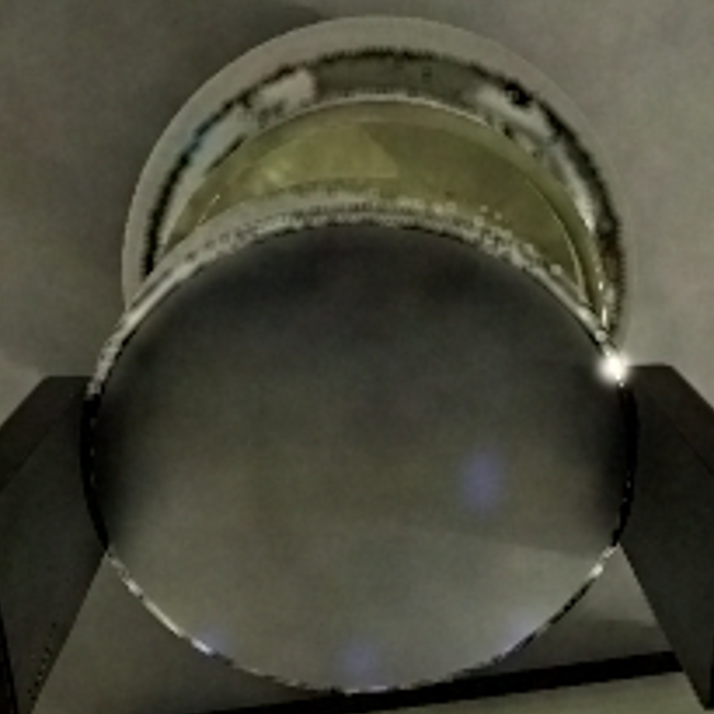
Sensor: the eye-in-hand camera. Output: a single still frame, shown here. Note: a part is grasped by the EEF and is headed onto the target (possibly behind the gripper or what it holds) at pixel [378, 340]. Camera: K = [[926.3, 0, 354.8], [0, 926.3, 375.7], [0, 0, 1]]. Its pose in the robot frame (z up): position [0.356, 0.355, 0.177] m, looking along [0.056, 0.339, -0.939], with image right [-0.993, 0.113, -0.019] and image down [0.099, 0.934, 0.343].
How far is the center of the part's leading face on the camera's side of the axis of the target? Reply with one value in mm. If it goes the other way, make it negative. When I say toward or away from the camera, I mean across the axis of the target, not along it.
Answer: -8.2

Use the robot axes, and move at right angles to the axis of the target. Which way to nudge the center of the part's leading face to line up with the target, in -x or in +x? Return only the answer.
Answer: -x

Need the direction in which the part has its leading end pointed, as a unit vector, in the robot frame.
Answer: [0.01, -0.08, -1.00]

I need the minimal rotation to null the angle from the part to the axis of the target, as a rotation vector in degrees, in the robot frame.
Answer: [5, 1, 0]

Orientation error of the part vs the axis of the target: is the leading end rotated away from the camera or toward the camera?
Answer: toward

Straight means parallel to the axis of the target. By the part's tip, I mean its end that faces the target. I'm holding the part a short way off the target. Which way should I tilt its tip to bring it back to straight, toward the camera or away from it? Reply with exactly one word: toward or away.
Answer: away

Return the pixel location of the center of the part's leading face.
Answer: [359, 428]

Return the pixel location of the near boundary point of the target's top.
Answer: [382, 98]

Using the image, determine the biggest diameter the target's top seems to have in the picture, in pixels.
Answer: 464 px

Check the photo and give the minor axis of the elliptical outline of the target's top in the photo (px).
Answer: 440 px

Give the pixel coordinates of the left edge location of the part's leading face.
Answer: [105, 427]

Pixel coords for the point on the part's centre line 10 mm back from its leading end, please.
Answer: [359, 469]

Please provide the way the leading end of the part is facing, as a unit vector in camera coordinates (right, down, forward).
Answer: [0.00, -0.42, 0.91]

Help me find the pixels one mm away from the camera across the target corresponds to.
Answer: 7.2

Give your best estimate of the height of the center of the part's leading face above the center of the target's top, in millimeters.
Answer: 10.7 mm

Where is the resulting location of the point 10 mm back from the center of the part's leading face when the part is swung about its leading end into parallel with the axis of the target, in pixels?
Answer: [357, 462]

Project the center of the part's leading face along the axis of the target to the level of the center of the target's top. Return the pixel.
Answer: [360, 397]

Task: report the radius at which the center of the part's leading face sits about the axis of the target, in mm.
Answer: 8.5 mm
